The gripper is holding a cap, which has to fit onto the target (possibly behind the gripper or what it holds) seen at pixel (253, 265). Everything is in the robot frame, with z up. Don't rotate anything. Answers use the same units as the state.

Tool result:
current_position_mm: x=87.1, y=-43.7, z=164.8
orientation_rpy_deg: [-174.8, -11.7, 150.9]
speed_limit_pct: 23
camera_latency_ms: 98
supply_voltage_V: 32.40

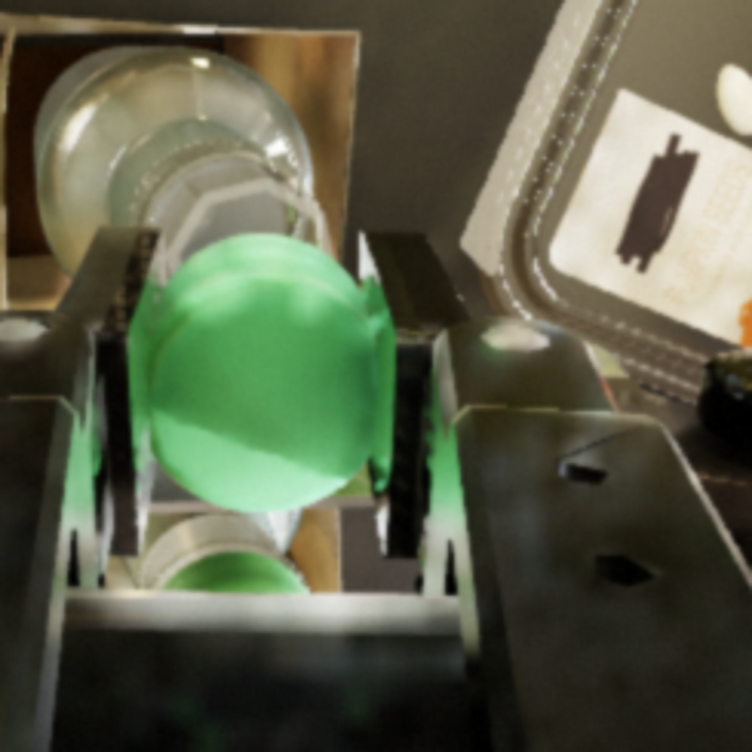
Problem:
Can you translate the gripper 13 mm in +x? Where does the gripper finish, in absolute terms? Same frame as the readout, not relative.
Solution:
x=100.1, y=-43.7, z=164.8
